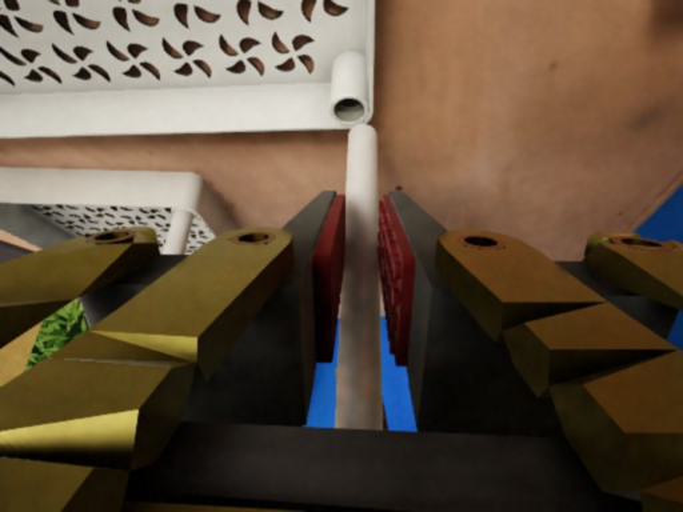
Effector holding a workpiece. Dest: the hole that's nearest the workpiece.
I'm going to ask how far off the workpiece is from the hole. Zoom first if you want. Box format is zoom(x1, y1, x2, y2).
zoom(270, 60, 450, 240)
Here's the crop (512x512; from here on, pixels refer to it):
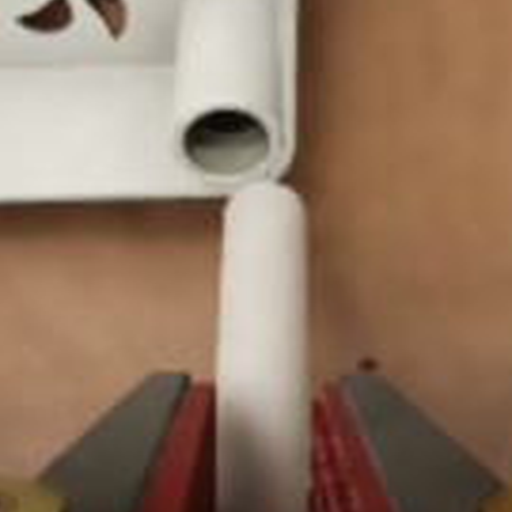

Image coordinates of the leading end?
x=264, y=215

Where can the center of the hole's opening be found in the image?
x=226, y=146

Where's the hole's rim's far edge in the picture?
x=227, y=179

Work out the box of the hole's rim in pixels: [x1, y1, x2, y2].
[184, 110, 270, 178]

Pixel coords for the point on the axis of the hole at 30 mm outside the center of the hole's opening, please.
x=221, y=319

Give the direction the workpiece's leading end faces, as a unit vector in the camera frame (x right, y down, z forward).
[0.04, -0.85, 0.52]

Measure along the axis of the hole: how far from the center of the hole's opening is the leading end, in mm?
3.7 mm

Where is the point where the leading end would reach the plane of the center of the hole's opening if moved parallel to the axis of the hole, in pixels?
x=264, y=196

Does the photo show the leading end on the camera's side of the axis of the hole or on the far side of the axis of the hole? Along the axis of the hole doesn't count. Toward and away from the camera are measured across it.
far side

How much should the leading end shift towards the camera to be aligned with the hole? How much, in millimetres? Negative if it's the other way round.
9.7

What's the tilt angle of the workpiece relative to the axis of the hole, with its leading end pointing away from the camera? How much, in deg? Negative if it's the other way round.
9

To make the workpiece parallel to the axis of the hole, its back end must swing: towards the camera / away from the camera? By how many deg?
9° away

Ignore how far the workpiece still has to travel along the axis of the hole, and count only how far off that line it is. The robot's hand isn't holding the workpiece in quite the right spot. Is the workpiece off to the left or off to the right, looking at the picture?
It's off to the right.

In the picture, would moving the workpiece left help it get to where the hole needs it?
Yes

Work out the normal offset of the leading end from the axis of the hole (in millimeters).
11.3
